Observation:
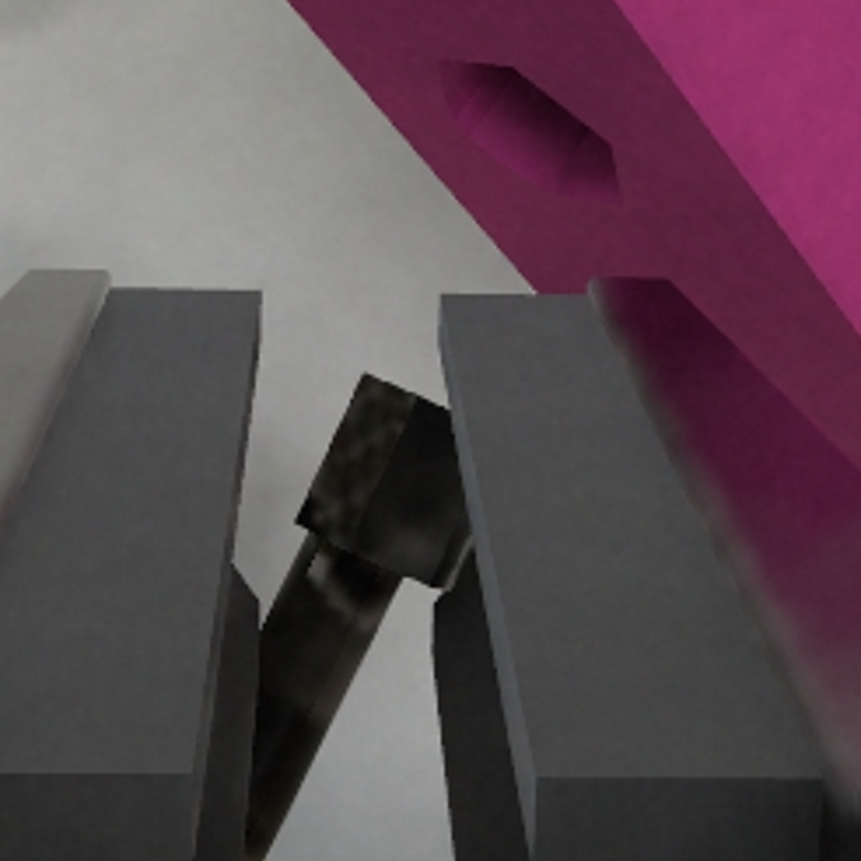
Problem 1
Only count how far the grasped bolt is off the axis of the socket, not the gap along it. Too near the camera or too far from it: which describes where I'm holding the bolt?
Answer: Too near the camera.
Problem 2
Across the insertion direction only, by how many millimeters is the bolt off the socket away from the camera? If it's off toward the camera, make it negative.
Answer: -3.1 mm
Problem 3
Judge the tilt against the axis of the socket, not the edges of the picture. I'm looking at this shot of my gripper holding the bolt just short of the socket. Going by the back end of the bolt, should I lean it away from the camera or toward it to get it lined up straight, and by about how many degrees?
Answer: Toward the camera, 14°
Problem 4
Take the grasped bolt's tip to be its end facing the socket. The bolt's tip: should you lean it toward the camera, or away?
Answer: away
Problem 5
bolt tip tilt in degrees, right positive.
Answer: -9
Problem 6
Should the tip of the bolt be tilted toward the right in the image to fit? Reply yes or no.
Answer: yes
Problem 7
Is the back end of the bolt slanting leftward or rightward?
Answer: It slants rightward.
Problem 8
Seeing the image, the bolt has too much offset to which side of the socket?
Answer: The right
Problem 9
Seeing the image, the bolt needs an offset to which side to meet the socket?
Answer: The left
